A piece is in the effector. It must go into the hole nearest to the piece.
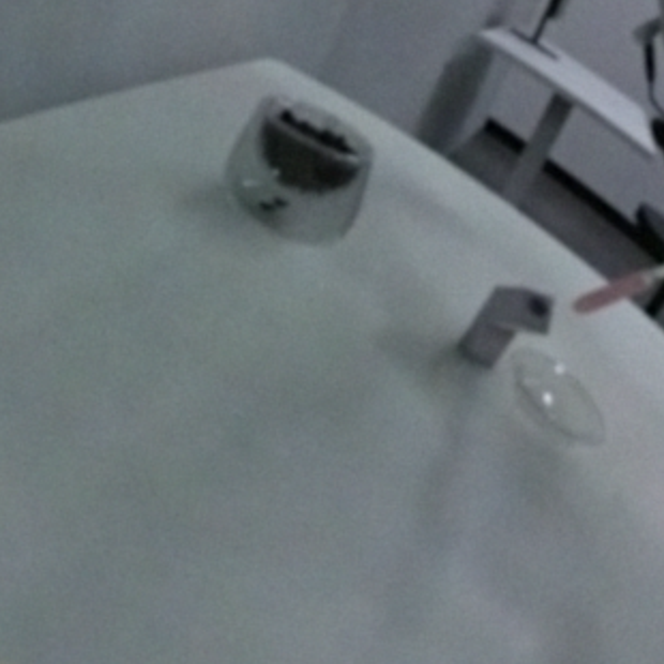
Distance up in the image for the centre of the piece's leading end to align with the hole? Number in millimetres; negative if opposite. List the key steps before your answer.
Leading end at (575, 309), hole at (538, 307)
Gap along the axis ≈ 35.4 mm
Pushed straight in, it lands at (546, 306)
Its miss has a component of 1.3 px up in the image
Scale that way ≈ 1.56 px/mm
Offset = 1.3 / 1.56 = 0.8 mm
=> -0.8
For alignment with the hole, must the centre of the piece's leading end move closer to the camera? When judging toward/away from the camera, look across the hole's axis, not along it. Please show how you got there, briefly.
Leading end at (575, 309), hole at (538, 307)
Gap along the axis ≈ 35.4 mm
Pushed straight in, it lands at (546, 306)
Its miss has a component of 8.3 px farther from the camera
Scale that way ≈ 1.17 px/mm
Offset = 8.3 / 1.17 = 7.1 mm
=> Yes
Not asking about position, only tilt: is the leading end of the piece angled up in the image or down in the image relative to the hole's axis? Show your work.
Leading end at (575, 309)
50 mm back along its center line: (631, 286)
If it were straight, that would be at (622, 313)
The difference has a component of 28.3 px up in the image
At about 1.8 px/mm, that's 28.3 / 1.8 = 15.7 mm
Its back end leans asin(15.7 / 50) = 18° that way, so its leading end points down in the image
=> Down
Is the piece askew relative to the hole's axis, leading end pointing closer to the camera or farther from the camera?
Closer
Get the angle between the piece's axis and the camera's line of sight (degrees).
51
